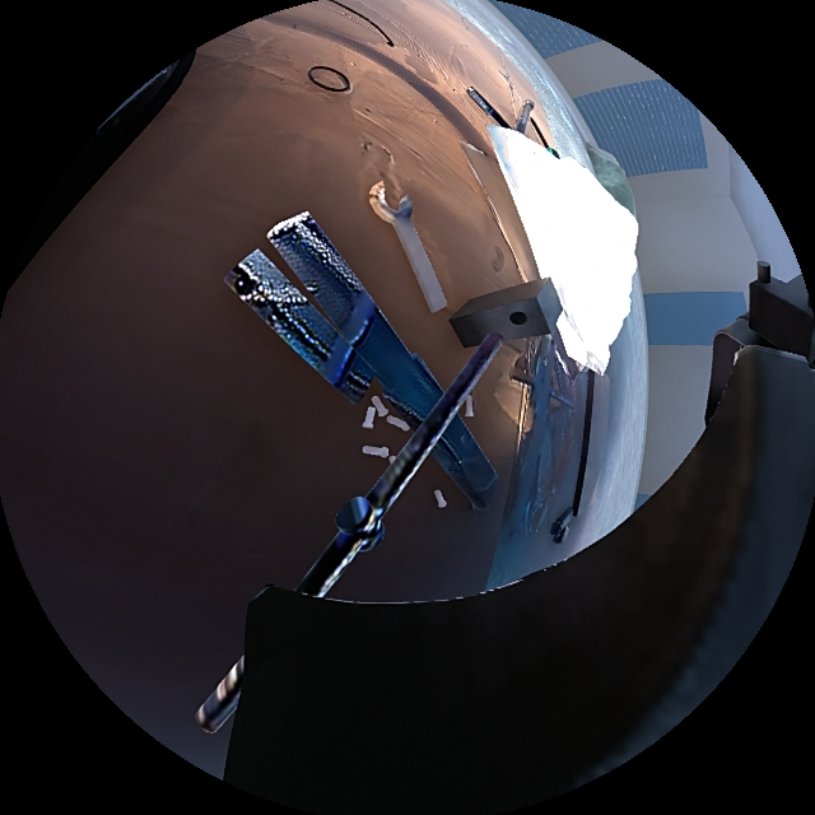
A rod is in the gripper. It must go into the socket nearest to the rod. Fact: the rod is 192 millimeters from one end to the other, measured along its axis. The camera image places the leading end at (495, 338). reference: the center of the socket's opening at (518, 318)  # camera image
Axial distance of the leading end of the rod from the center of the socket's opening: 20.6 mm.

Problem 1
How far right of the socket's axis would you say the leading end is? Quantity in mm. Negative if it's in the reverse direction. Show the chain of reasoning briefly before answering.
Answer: Leading end at (495, 338), socket at (518, 318)
Gap along the axis ≈ 20.6 mm
Pushed straight in, it lands at (510, 318)
Its miss has a component of 6.6 px left
Scale that way ≈ 1.93 px/mm
Offset = 6.6 / 1.93 = 3.4 mm
Answer: -3.4
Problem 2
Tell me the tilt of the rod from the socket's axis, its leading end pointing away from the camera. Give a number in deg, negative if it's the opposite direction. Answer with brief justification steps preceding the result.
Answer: Leading end at (495, 338)
50 mm back along its center line: (446, 410)
If it were straight, that would be at (439, 409)
The difference has a component of 3.7 px closer to the camera
At about 1.42 px/mm, that's 3.7 / 1.42 = 2.6 mm
Its rear end leans asin(2.6 / 50) = 3° that way, so its leading end points farther from the camera
Answer: 3
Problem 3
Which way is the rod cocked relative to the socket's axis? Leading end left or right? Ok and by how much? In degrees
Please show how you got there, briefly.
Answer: Leading end at (495, 338)
50 mm back along its center line: (446, 410)
If it were straight, that would be at (439, 409)
The difference has a component of 5.9 px right
At about 2.73 px/mm, that's 5.9 / 2.73 = 2.2 mm
Its rear end leans asin(2.2 / 50) = 3° that way, so its leading end points left
Answer: Left, 3°
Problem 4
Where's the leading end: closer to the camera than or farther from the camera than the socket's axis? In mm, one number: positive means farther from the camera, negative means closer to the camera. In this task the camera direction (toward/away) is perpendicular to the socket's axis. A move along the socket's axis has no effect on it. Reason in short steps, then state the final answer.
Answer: Leading end at (495, 338), socket at (518, 318)
Gap along the axis ≈ 20.6 mm
Pushed straight in, it lands at (510, 318)
Its miss has a component of 4.8 px farther from the camera
Scale that way ≈ 1.52 px/mm
Offset = 4.8 / 1.52 = 3.2 mm
Answer: 3.2
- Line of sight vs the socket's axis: 35°
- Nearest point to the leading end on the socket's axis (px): (503, 338)
